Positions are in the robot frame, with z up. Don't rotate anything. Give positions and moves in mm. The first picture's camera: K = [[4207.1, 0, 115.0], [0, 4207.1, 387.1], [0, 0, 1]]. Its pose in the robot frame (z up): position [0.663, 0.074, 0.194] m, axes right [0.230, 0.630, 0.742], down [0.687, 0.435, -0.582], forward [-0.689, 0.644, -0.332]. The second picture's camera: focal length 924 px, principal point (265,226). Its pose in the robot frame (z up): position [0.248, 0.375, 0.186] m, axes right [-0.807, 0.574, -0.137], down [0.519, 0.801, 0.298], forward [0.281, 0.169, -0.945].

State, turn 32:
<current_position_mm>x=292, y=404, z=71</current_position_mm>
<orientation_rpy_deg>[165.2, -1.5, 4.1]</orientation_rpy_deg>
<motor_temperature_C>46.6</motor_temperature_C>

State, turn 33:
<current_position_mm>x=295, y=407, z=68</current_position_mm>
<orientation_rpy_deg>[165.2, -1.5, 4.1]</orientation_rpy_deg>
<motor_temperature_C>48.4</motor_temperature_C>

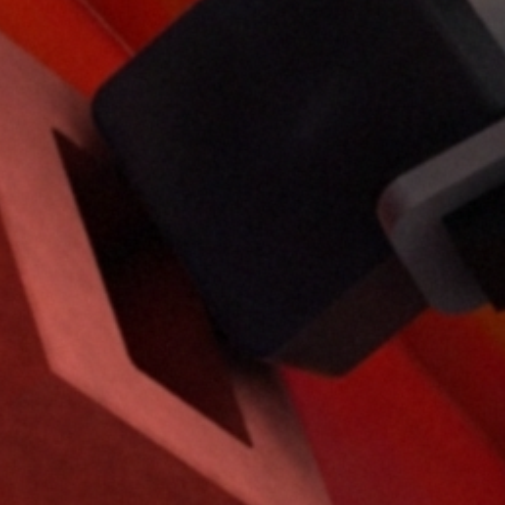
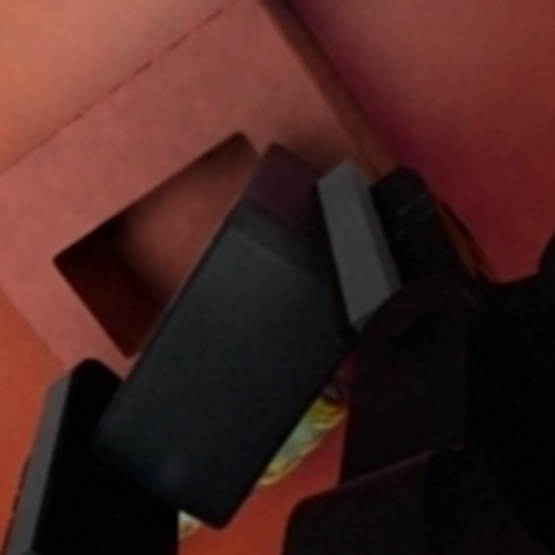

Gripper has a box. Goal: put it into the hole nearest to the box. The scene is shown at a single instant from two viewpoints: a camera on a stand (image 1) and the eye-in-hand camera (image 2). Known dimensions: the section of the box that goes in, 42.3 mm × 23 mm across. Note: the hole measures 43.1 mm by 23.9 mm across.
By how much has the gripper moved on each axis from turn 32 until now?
x=3, y=3, z=-3
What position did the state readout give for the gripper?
x=295, y=407, z=68
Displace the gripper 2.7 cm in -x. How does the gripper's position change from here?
x=-27, y=0, z=0
